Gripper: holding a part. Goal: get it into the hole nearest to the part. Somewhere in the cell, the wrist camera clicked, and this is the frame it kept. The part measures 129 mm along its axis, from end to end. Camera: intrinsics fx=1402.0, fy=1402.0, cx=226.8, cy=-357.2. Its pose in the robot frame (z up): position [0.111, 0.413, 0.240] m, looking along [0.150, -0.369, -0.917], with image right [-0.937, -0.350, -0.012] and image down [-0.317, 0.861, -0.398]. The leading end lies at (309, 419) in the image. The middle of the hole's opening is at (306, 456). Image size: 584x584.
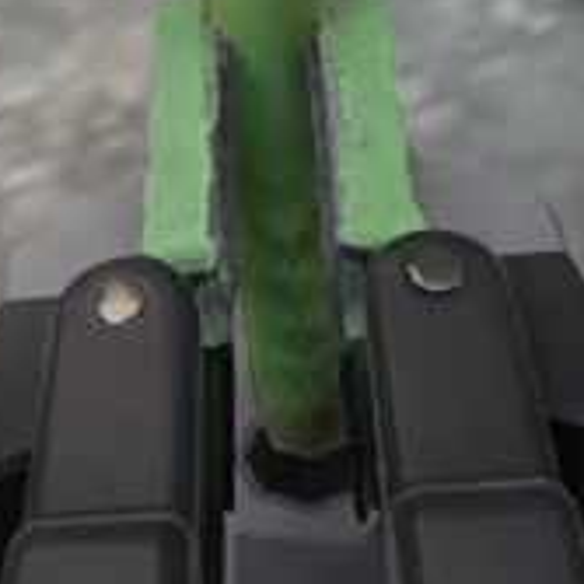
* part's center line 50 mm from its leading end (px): (274, 88)
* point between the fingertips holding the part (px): (272, 76)
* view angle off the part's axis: 40 degrees
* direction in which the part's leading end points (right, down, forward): [0.10, 0.93, 0.36]
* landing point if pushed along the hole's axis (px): (309, 437)
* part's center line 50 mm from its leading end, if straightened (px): (308, 34)
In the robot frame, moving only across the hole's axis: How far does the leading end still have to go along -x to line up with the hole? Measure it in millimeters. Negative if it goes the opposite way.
0.2
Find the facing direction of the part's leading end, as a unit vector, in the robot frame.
[-0.33, 0.63, -0.70]
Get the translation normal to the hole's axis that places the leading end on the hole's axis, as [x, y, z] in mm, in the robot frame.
[-0.2, 1.8, 2.7]
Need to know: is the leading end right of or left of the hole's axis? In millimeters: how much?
right, 0.3 mm
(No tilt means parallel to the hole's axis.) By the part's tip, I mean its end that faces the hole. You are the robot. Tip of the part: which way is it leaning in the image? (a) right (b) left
a
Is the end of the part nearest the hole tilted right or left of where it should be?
right
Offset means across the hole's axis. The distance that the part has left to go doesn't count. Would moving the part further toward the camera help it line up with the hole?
Yes
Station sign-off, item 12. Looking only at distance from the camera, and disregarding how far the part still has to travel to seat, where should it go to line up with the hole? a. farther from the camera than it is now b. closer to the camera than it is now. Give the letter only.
b
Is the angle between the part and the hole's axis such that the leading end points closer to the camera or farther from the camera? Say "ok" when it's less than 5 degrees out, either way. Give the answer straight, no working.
farther
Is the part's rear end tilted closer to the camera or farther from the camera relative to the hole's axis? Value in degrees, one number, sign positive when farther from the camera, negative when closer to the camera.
-13
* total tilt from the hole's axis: 13 degrees
